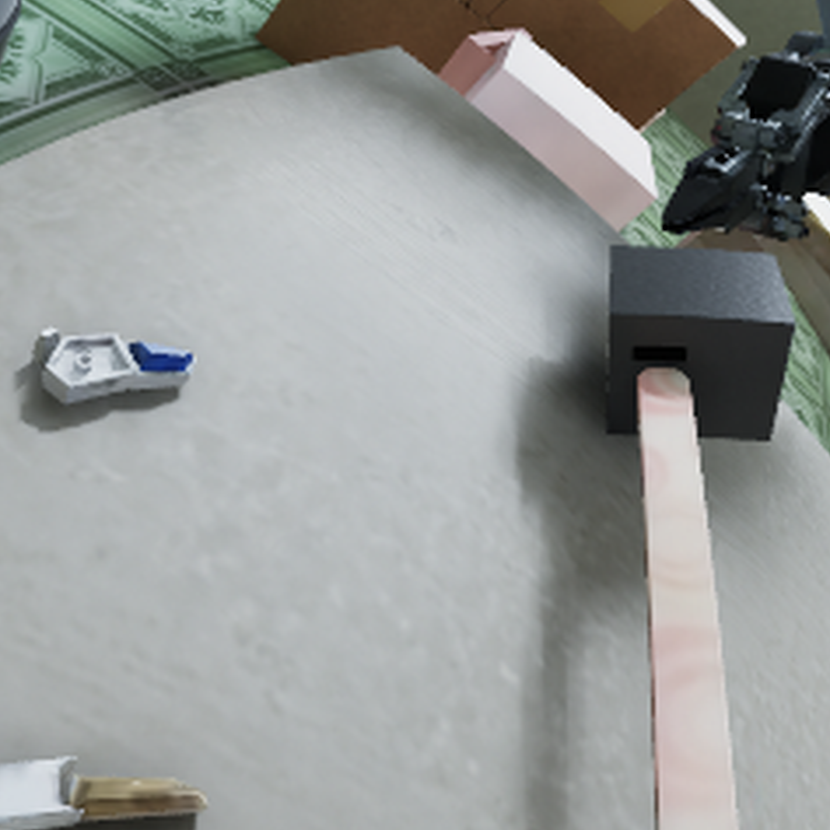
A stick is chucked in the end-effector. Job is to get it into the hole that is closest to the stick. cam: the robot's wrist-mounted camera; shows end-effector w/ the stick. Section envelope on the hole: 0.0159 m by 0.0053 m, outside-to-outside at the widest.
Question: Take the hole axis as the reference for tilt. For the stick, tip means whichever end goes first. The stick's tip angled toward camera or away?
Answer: away
